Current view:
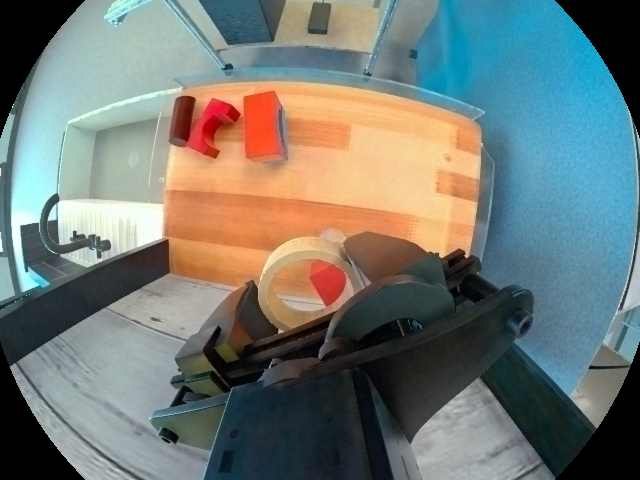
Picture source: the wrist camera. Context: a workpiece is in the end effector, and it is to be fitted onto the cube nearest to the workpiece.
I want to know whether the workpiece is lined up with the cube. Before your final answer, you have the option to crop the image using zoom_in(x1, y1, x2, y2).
zoom_in(240, 160, 460, 380)
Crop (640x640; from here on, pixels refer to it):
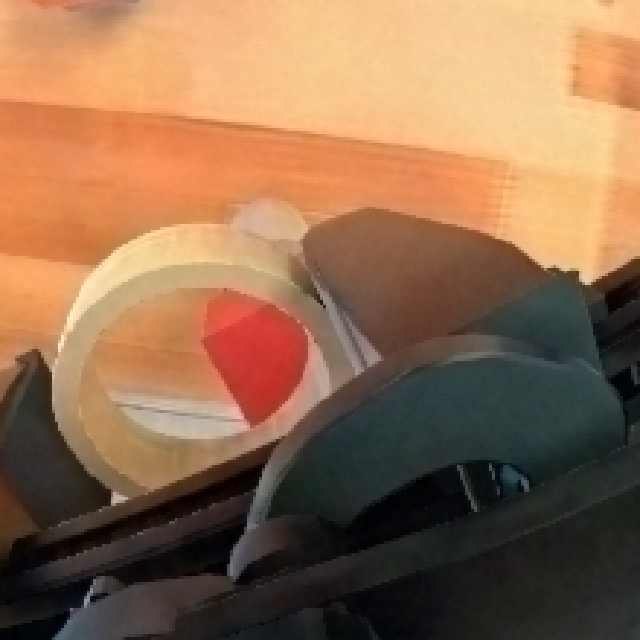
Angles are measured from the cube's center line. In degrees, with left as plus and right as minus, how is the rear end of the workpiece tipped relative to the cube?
-4°
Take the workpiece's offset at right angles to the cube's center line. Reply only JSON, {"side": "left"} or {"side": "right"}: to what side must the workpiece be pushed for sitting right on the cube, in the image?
{"side": "right"}
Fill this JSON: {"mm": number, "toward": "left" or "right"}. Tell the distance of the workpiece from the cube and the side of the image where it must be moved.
{"mm": 16.4, "toward": "right"}
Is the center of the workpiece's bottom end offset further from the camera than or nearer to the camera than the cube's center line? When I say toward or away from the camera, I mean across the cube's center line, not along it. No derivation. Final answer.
Nearer
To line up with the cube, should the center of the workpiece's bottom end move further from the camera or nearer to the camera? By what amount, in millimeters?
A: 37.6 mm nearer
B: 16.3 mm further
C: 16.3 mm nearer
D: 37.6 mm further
B
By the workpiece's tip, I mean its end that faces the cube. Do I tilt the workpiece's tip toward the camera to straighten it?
No.
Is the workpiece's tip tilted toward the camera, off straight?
Yes.
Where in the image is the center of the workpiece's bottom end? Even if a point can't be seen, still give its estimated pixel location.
(201, 350)
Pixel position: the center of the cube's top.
(296, 369)
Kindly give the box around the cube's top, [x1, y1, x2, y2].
[197, 273, 390, 455]
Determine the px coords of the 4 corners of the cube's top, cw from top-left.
(197, 341), (328, 273), (390, 393), (265, 455)
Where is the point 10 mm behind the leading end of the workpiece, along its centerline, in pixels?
(203, 384)
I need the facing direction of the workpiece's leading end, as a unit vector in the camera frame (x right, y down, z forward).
[-0.07, -0.32, 0.95]
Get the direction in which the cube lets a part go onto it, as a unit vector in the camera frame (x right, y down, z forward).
[0.01, -0.16, 0.99]
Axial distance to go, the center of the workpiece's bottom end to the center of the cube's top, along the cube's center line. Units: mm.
31.9 mm
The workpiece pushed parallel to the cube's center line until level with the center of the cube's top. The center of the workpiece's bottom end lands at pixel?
(210, 297)
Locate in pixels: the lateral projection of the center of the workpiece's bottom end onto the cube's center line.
(311, 439)
